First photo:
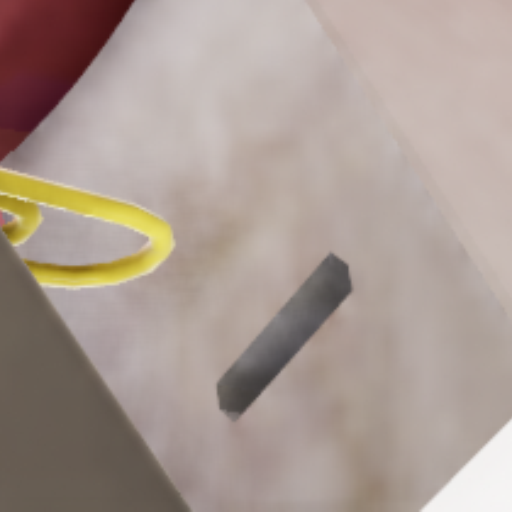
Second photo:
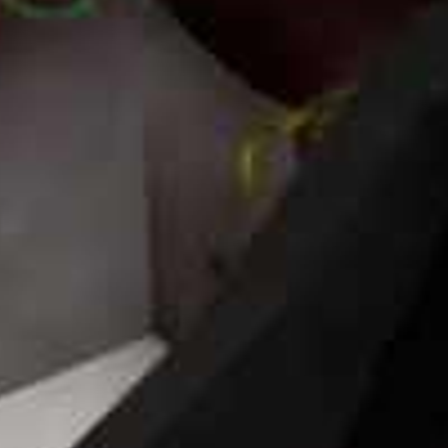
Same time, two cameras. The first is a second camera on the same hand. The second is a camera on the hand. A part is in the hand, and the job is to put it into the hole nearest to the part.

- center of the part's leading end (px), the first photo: (156, 263)
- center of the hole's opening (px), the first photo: (282, 338)
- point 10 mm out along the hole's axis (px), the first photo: (95, 298)
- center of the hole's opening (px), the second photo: (244, 286)
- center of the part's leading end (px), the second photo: (244, 191)
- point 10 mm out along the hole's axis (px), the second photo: (359, 238)
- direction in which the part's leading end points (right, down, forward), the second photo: [-0.84, 0.41, 0.35]
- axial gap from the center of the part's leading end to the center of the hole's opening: 2.2 mm
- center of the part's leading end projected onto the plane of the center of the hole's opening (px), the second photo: (219, 202)
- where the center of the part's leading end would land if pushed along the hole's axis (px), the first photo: (194, 272)
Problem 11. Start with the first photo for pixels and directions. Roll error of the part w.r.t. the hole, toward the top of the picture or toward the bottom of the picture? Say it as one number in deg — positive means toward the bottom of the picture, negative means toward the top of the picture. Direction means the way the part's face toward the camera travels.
23
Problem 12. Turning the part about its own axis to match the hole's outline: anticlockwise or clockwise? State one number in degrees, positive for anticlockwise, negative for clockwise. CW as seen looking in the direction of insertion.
23
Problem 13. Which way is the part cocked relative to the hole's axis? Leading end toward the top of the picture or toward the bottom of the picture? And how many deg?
down, 1°
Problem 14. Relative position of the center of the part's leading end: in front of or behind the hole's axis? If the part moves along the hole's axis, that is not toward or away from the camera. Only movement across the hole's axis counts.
behind
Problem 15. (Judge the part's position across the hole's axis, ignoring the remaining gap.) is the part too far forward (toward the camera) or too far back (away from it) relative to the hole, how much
too far back, 6.4 mm
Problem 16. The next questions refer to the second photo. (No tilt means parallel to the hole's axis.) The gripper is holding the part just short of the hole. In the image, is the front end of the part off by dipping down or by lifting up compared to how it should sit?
down
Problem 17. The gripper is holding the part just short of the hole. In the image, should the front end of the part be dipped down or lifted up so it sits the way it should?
up
